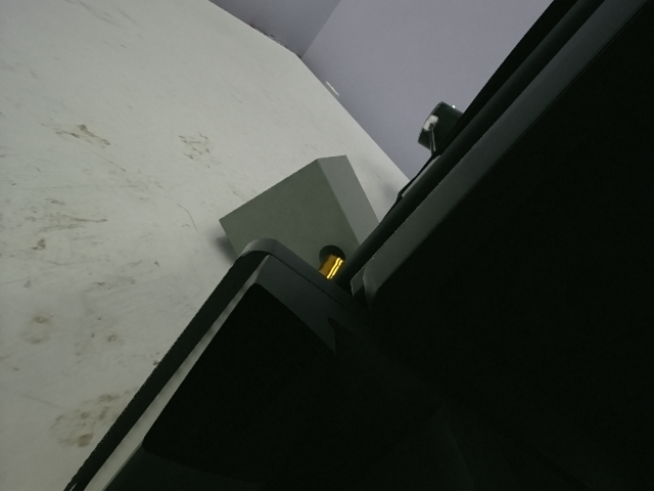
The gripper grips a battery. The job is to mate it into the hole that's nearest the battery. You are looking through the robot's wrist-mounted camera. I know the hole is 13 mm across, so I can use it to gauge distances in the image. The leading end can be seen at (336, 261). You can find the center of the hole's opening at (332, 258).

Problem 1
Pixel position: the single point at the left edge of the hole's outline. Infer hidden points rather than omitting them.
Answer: (318, 256)
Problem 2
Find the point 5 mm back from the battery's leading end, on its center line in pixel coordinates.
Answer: (331, 270)
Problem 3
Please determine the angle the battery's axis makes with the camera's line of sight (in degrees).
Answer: 64
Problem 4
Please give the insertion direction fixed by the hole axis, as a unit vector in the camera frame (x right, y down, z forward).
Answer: [0.37, -0.29, 0.88]
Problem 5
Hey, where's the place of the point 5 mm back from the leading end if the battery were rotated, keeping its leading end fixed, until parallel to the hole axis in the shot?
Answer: (332, 265)
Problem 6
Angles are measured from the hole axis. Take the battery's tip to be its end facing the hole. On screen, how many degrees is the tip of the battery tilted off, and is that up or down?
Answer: 35°, up
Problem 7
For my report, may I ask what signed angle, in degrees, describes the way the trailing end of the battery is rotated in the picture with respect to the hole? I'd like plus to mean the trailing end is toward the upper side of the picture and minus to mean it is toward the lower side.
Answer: -35°
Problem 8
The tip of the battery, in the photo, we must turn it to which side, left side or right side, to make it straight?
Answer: left
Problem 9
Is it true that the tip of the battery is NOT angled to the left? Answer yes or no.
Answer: yes
